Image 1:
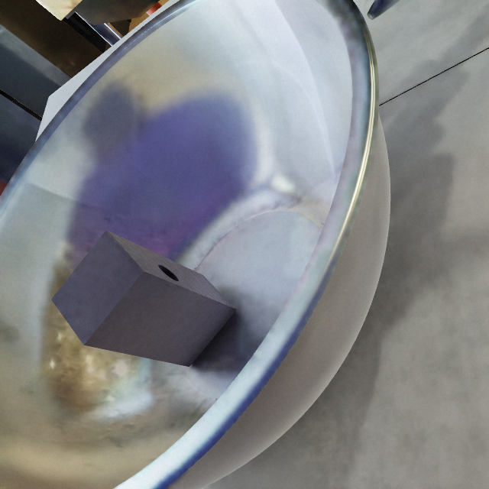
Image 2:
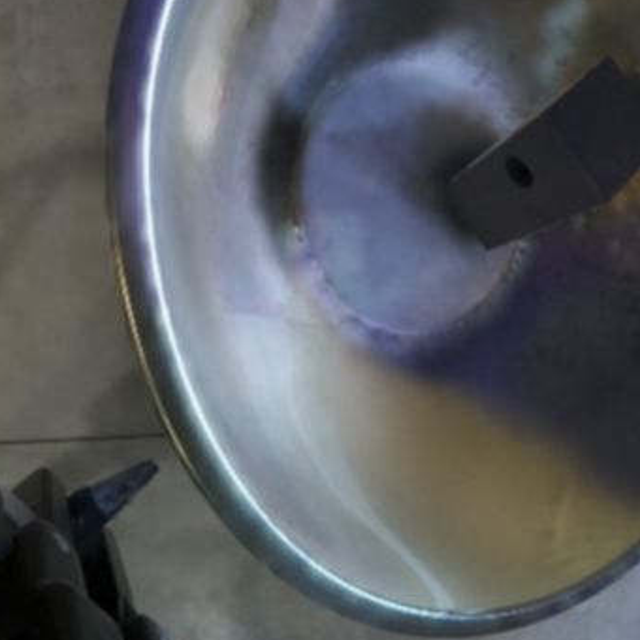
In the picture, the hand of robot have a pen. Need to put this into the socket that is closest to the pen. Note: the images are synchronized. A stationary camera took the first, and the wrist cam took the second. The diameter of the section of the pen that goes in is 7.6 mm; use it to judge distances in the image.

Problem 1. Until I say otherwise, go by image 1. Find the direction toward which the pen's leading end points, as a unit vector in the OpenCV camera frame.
[-0.69, 0.73, 0.02]
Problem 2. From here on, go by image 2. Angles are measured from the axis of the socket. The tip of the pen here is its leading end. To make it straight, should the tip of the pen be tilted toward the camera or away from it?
The tip should be tilted 4.9° away from the camera.
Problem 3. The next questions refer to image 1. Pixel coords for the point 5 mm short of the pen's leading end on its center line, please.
(380, 5)
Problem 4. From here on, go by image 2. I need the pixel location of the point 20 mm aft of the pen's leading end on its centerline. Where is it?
(84, 512)
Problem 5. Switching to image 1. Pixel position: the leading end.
(370, 16)
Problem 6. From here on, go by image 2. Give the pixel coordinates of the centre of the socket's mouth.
(518, 172)
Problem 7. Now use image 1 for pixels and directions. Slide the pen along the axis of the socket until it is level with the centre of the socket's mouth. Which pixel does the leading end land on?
(163, 271)
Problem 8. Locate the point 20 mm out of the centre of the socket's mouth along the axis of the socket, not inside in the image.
(203, 230)
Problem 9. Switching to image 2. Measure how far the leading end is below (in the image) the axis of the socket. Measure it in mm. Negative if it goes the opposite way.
-0.5
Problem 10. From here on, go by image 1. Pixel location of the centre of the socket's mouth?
(168, 273)
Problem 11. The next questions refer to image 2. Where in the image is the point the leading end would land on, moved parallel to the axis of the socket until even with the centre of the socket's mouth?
(523, 164)
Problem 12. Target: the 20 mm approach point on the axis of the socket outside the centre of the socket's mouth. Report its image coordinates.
(468, 215)
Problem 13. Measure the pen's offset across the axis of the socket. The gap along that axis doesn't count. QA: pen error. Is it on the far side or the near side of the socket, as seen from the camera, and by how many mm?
Near side, 4.0 mm
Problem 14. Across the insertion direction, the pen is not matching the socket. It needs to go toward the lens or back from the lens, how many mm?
Back from the lens, 4.0 mm.
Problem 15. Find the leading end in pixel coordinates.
(156, 463)
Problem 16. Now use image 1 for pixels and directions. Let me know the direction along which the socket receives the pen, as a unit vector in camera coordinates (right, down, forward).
[-0.63, 0.77, 0.08]
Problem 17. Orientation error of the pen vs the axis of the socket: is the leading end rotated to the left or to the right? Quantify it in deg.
Left, 4.3 deg
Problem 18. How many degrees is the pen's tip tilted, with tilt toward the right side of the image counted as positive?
-4.3°
